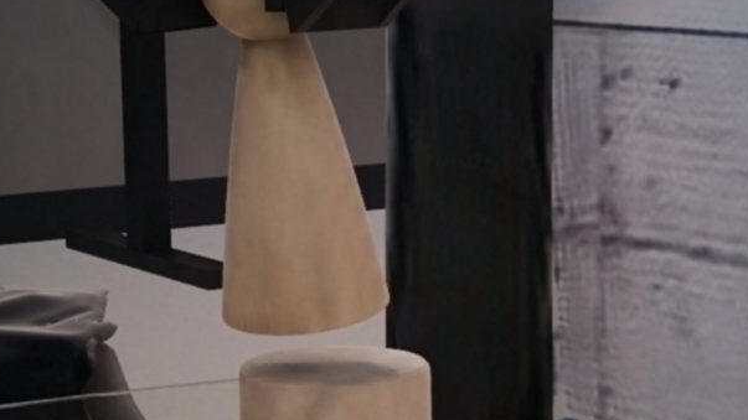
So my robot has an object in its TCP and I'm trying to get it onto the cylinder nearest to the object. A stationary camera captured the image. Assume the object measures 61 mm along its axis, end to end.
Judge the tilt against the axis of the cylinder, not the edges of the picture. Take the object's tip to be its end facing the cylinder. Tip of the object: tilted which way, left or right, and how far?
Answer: 5° to the right

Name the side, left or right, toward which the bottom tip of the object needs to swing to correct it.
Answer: left

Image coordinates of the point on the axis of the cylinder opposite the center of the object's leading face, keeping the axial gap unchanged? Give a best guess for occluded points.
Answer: (333, 299)

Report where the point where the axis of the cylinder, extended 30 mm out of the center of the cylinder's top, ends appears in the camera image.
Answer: (330, 163)

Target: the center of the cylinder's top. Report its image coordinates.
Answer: (334, 361)

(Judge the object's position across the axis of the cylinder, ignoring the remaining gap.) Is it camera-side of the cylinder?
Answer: Yes.

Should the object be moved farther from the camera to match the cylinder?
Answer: Yes

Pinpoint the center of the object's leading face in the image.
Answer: (306, 307)

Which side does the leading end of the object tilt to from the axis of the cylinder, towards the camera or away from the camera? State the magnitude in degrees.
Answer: away, 8°

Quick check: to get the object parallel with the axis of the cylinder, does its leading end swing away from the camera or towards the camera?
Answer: towards

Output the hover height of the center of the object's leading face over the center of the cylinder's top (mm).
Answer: 10 mm

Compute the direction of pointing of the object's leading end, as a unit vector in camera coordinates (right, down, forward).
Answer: [0.11, 0.95, 0.29]

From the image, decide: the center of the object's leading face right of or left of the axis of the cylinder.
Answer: left

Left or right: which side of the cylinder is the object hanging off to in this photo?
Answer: left

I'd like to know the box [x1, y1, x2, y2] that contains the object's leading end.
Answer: [222, 280, 389, 336]

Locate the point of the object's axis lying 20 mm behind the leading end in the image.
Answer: (290, 177)

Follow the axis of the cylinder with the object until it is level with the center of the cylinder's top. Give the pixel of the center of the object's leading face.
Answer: (307, 370)
